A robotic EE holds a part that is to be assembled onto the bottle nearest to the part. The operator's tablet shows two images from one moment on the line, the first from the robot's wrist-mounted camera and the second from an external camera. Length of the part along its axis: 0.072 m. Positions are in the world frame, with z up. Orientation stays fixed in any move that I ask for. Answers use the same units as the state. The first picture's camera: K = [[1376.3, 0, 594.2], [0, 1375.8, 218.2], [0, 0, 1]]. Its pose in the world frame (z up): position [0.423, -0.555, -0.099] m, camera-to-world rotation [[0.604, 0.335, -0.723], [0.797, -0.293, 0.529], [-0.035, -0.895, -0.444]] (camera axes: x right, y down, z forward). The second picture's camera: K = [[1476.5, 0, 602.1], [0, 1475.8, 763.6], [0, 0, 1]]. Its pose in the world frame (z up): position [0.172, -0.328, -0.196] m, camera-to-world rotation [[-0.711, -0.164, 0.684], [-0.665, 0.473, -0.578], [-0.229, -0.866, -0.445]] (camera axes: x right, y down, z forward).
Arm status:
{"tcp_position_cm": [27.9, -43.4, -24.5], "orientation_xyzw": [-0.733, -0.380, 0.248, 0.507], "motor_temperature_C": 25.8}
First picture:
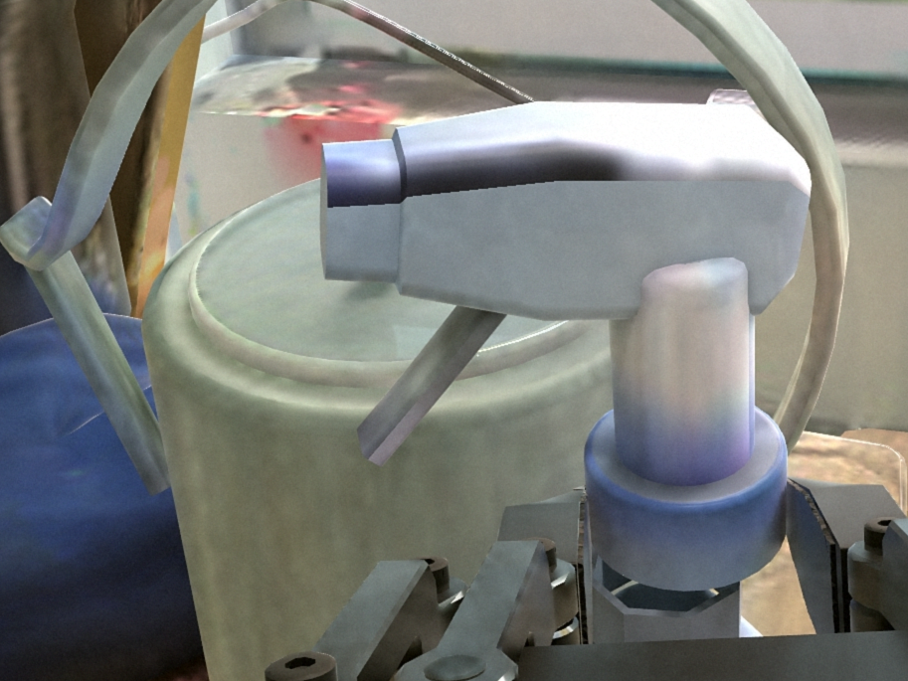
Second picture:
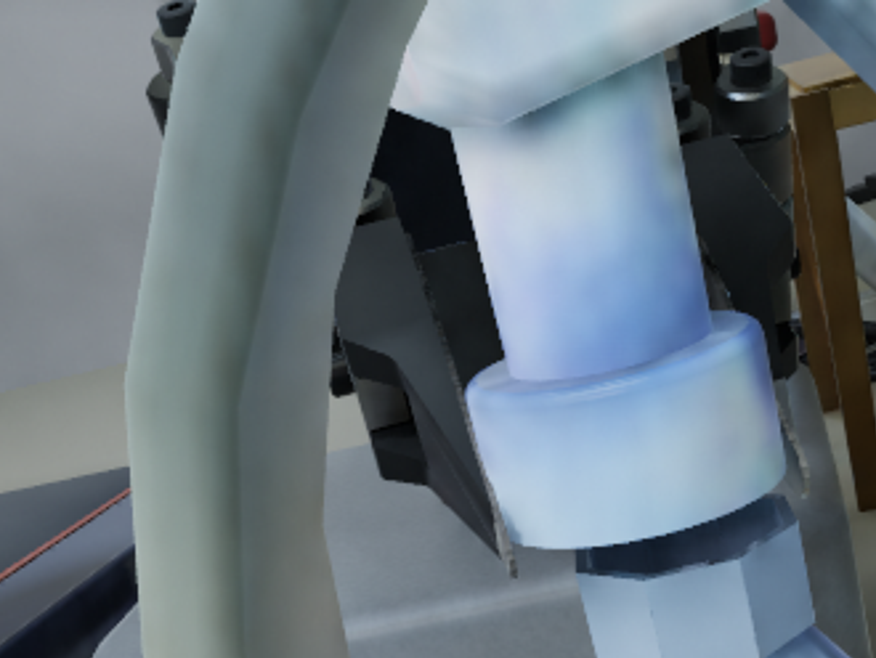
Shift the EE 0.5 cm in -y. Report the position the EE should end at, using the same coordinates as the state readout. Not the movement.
[27.9, -43.9, -24.5]

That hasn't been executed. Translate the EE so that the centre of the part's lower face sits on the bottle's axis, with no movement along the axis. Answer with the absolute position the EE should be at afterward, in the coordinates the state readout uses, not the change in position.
[27.8, -43.8, -24.5]
